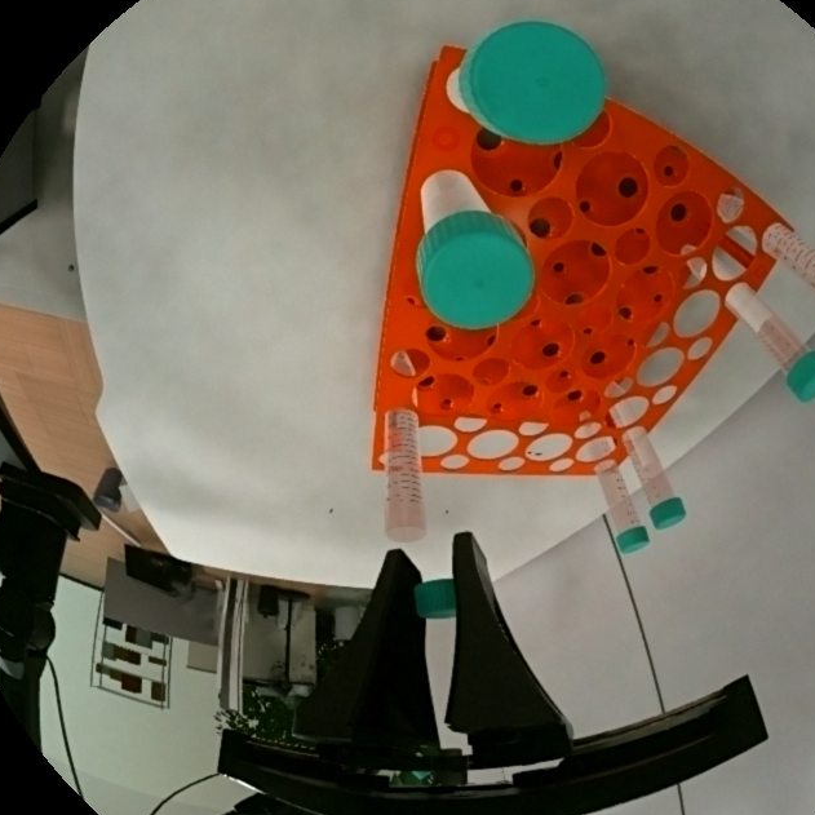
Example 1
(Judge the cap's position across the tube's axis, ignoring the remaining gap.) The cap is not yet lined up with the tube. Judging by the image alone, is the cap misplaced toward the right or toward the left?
Toward the right

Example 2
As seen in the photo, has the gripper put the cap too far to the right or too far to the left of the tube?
It has put it too far to the right.

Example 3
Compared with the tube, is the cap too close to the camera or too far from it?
Too close

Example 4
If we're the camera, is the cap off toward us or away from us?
toward us

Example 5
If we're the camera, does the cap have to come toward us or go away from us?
away from us
